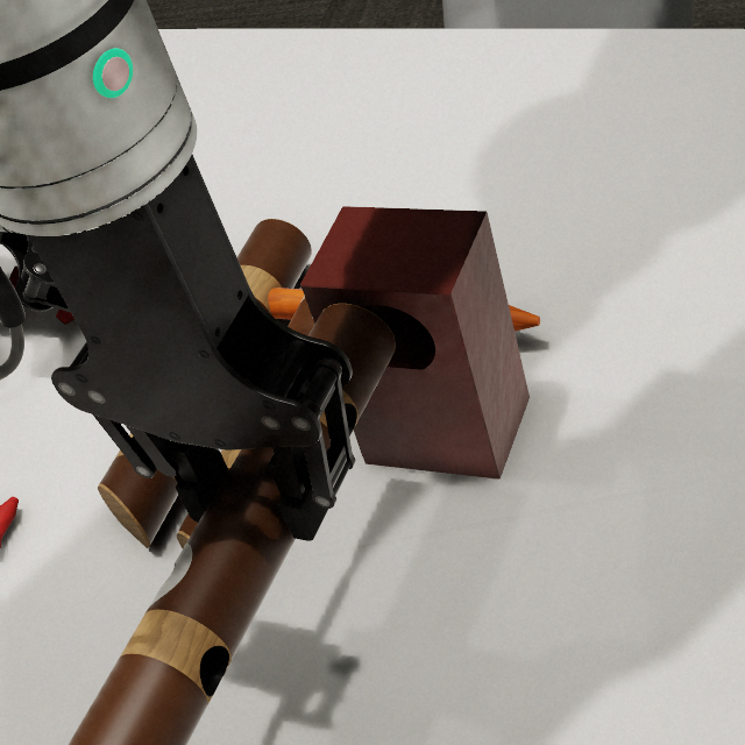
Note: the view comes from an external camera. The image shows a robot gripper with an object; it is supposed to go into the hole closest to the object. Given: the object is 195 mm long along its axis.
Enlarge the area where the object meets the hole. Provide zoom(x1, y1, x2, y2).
zoom(150, 250, 550, 650)
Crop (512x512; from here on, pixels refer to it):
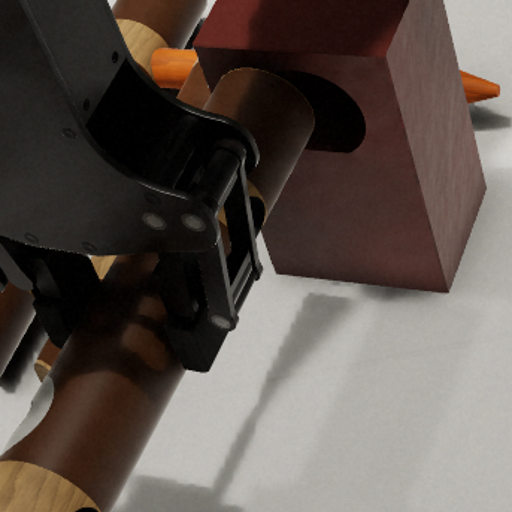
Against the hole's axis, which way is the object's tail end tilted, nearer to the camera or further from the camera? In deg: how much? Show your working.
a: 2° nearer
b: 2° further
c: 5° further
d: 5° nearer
If it were straight, the object would be seen about 50° from end-on
It's seen about 52° from end-on
Its tail end leans 52 - 50 = 2° further from the camera, so its leading end points nearer to the camera
Final answer: b
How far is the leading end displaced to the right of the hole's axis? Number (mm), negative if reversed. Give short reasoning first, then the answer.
Leading end at [265, 107], hole at [308, 115]
Gap along the axis ≈ 4.9 mm
Pushed straight in, it lands at [271, 95]
Its miss has a component of 42.4 px to the left
Scale that way ≈ 3.52 px/mm
Offset = 42.4 / 3.52 = 12.0 mm
Final answer: -12.0
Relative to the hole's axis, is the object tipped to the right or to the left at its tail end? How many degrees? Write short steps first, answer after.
Leading end at [265, 107]
50 mm back along its center line: [193, 237]
If it were straight, that would be at [201, 238]
The difference has a component of 8.1 px to the left
At about 3.77 px/mm, that's 8.1 / 3.77 = 2.1 mm
Its tail end leans asin(2.1 / 50) = 2° that way, so its leading end points to the right
Final answer: left, 2°
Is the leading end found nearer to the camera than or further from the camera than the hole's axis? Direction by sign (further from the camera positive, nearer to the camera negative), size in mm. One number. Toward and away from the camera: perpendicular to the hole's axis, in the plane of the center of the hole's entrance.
-0.6
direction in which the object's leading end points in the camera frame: [0.38, -0.71, 0.60]
